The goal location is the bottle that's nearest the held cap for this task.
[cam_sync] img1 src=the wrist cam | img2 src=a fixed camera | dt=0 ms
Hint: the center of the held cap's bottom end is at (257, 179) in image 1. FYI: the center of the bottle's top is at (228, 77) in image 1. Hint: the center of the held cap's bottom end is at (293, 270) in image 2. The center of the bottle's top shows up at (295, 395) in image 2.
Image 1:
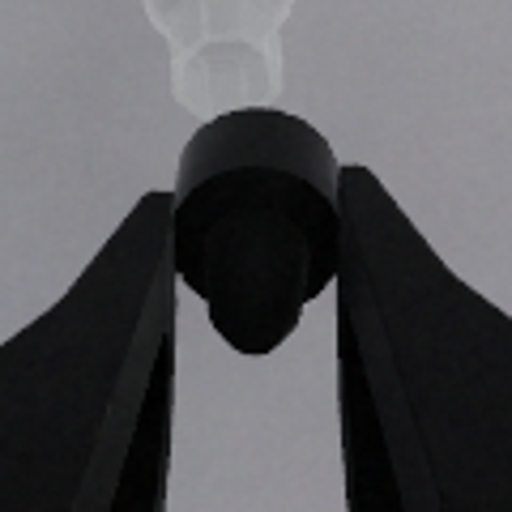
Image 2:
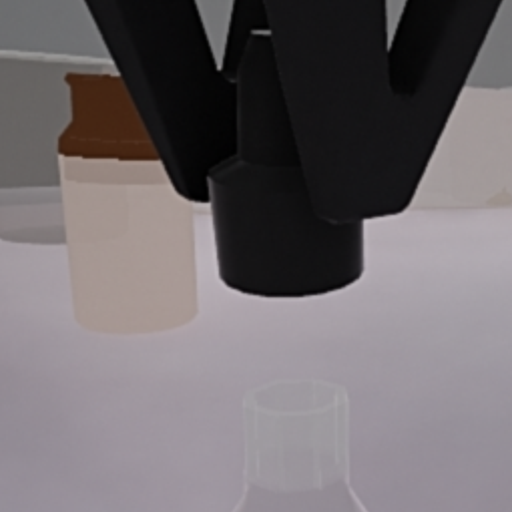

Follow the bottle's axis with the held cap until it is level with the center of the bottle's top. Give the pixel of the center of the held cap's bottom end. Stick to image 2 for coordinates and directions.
(295, 386)
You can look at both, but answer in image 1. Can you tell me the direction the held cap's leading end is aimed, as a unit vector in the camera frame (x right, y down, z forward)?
[0.04, -0.39, 0.92]
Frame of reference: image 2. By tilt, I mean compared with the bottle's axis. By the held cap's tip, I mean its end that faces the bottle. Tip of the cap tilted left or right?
Right
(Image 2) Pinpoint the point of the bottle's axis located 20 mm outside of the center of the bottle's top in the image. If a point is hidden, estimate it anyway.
(293, 246)
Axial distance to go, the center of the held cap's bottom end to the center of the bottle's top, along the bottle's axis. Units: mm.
16.3 mm
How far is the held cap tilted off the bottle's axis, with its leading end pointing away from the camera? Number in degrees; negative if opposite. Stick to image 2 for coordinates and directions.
9
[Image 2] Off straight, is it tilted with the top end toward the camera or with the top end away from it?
Top toward
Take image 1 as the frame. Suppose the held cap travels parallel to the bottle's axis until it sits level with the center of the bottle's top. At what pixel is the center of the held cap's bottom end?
(248, 93)
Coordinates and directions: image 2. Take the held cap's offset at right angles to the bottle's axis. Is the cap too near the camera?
No
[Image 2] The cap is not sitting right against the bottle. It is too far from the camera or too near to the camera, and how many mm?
Too far from the camera, by 3.5 mm.
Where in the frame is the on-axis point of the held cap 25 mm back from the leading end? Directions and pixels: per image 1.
(257, 308)
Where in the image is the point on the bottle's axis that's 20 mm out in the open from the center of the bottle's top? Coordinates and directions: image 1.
(237, 184)
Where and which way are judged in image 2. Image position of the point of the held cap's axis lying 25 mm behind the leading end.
(277, 70)
